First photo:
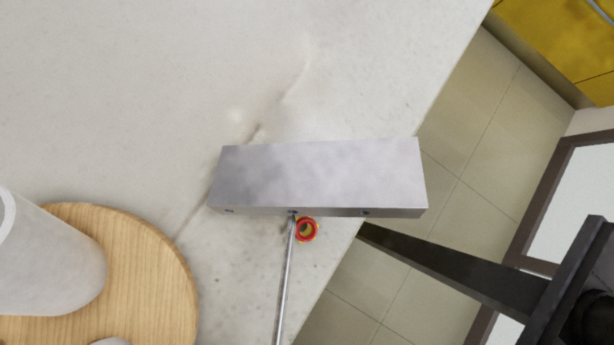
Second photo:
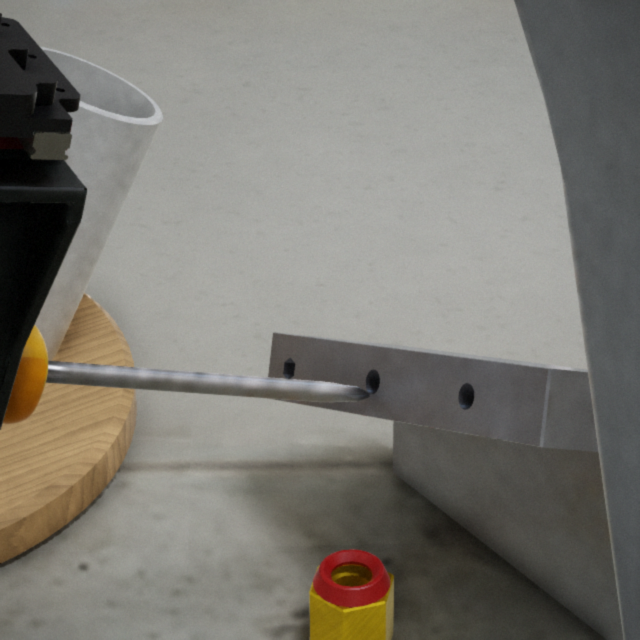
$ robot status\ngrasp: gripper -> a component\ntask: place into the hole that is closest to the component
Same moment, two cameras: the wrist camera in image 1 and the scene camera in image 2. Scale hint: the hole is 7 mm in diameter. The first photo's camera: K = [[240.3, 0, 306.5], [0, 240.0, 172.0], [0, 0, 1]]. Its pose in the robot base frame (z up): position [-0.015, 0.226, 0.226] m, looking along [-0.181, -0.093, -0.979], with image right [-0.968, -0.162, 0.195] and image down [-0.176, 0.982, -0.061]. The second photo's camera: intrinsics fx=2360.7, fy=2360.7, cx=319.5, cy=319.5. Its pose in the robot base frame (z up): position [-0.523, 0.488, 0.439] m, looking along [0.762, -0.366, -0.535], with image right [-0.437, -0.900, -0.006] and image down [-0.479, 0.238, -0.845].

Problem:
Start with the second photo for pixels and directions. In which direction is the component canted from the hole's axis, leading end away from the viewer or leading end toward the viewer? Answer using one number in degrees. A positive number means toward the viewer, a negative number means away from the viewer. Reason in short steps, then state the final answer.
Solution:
Leading end at x=369, y=395
50 mm back along its center line: x=211, y=383
If it were straight, that would be at x=214, y=381
The difference has a component of 2.6 px away from the viewer
At about 1.88 px/mm, that's 2.6 / 1.88 = 1.4 mm
Its rear end leans asin(1.4 / 50) = 2° that way, so its leading end points toward the viewer
So: 2

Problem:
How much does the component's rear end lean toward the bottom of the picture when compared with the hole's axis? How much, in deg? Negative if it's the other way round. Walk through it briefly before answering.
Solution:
Leading end at x=369, y=395
50 mm back along its center line: x=211, y=383
If it were straight, that would be at x=214, y=381
The difference has a component of 2.1 px toward the bottom of the picture
At about 3.75 px/mm, that's 2.1 / 3.75 = 0.6 mm
Its rear end leans asin(0.6 / 50) = 1° that way, so its leading end points toward the top of the picture
So: 1
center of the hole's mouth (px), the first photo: x=292, y=211
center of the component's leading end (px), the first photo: x=293, y=214
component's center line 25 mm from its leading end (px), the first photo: x=288, y=254
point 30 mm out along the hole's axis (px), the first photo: x=287, y=261
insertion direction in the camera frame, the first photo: [0.08, -0.89, 0.45]
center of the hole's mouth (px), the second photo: x=372, y=381
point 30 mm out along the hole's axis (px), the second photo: x=281, y=373
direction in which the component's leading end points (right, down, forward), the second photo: [0.85, 0.08, 0.51]
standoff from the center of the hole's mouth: 0.4 mm
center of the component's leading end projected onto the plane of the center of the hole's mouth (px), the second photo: x=370, y=395
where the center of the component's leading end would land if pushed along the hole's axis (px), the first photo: x=293, y=213

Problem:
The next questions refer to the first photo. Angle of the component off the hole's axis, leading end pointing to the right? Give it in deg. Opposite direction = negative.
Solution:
1
